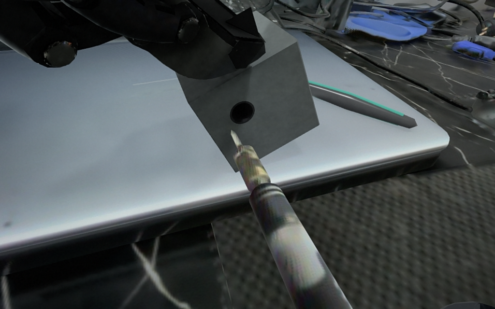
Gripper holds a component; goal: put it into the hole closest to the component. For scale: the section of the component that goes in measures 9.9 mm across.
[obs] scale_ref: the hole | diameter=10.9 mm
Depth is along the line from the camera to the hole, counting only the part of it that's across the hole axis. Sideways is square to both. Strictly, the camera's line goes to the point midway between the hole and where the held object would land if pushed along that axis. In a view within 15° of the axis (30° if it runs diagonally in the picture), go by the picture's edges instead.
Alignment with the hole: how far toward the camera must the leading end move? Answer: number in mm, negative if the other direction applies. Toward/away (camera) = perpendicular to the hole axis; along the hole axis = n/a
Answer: +2.4
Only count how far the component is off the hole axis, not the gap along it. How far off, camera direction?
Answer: 2.4 mm too far from the camera.
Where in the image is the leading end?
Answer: (231, 129)
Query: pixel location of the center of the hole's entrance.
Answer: (242, 112)
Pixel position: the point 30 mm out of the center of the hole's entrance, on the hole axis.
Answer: (266, 149)
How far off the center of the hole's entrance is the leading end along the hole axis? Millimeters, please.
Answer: 3.9 mm
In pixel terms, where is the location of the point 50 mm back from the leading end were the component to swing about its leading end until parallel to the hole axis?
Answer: (272, 204)
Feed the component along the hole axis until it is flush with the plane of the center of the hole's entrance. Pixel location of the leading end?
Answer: (228, 125)
